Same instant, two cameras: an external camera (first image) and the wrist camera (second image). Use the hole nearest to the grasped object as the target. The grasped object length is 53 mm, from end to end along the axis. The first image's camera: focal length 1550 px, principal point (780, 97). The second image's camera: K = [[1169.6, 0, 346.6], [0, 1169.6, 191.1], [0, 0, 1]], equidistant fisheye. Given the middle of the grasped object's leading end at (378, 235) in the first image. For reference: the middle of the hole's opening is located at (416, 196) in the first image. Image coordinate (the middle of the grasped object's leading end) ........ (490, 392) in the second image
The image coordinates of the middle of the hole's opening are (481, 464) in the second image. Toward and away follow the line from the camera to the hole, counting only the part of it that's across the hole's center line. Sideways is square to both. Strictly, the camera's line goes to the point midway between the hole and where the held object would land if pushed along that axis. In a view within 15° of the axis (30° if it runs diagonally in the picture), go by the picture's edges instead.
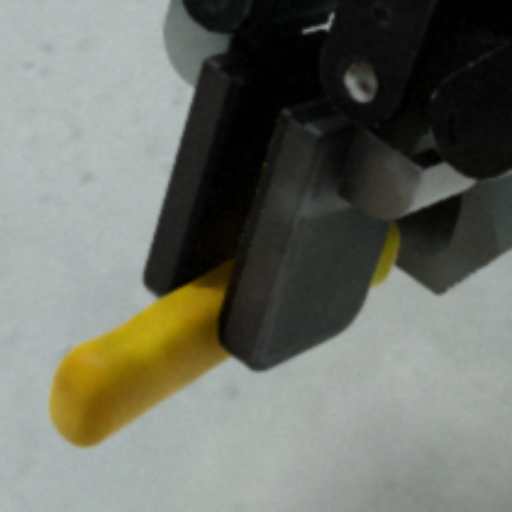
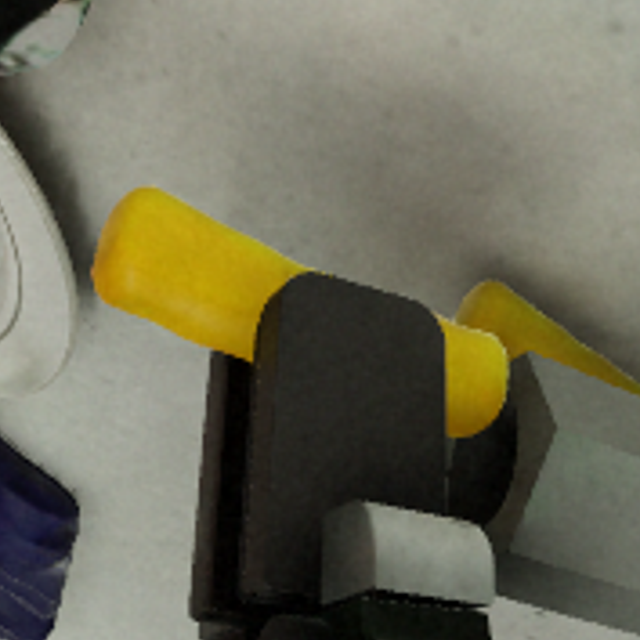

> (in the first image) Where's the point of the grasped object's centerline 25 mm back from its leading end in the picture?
(247, 306)

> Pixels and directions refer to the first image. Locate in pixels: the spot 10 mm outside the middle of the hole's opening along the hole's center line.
(367, 223)

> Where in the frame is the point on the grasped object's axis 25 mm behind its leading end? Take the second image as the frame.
(322, 324)

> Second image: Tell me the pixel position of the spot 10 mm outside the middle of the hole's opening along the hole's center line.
(416, 440)

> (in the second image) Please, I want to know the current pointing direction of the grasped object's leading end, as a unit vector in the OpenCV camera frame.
[0.85, 0.39, 0.34]

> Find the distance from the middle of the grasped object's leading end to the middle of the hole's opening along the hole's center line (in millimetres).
1.9

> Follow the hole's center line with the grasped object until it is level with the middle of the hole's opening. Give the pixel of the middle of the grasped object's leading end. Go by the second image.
(502, 396)

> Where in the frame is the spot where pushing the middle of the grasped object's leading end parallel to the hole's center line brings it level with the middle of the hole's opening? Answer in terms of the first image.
(386, 230)

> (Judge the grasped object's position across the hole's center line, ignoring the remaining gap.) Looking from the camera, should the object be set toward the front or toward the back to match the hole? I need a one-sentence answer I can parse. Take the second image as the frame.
It should be set toward the front.

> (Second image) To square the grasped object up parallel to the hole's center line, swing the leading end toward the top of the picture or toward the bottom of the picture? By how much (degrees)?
0°
